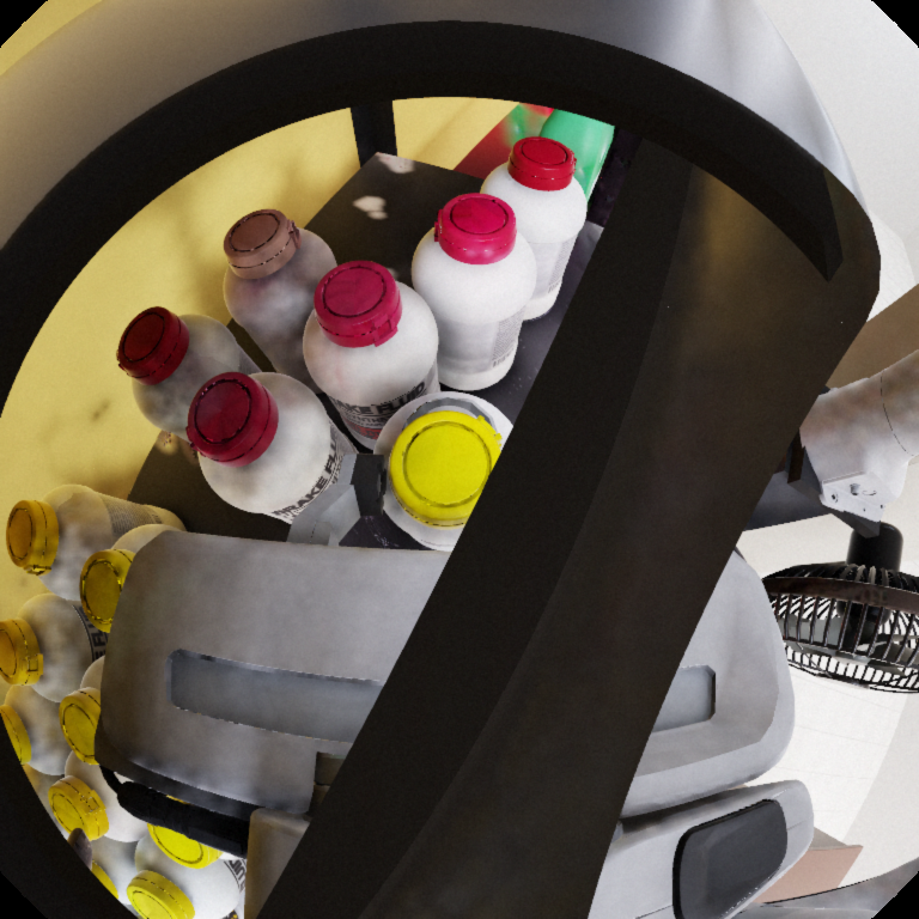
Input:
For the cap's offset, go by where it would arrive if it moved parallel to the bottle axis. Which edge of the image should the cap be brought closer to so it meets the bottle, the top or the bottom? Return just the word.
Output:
top

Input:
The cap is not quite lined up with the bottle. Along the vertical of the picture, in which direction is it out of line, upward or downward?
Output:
Downward
